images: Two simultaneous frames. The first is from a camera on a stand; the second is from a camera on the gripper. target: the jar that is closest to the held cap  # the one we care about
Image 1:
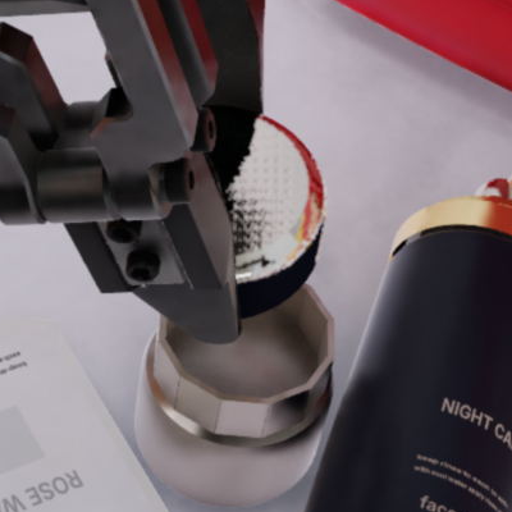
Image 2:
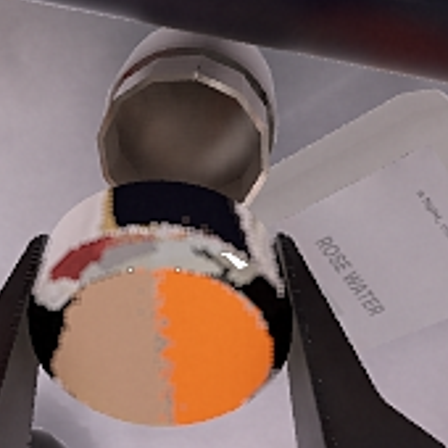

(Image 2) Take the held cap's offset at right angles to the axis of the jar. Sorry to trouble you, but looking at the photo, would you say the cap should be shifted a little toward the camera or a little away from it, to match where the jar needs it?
toward

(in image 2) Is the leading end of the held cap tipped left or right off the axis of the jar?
Left

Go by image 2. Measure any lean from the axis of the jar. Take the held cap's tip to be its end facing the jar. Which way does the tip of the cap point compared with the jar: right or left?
Left

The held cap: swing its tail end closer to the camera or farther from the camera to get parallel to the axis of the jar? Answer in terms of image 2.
Closer

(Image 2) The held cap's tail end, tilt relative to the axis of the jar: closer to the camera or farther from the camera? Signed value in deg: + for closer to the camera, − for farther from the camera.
-3
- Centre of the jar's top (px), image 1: (247, 329)
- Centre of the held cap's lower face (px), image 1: (214, 229)
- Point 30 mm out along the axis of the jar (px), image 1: (269, 231)
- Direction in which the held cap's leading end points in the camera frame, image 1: [-0.10, 0.55, 0.83]
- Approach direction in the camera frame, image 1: [-0.18, 0.63, 0.75]
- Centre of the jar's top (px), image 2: (181, 155)
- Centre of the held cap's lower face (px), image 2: (160, 279)
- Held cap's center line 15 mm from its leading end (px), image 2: (158, 354)
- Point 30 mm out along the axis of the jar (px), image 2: (161, 241)
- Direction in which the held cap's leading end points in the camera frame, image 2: [0.05, -0.47, 0.88]
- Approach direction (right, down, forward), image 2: [0.17, -0.40, 0.90]
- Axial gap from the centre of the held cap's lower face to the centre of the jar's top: 26.9 mm
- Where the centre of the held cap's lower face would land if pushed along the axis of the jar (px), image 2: (178, 196)
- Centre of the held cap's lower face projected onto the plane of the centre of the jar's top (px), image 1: (199, 318)
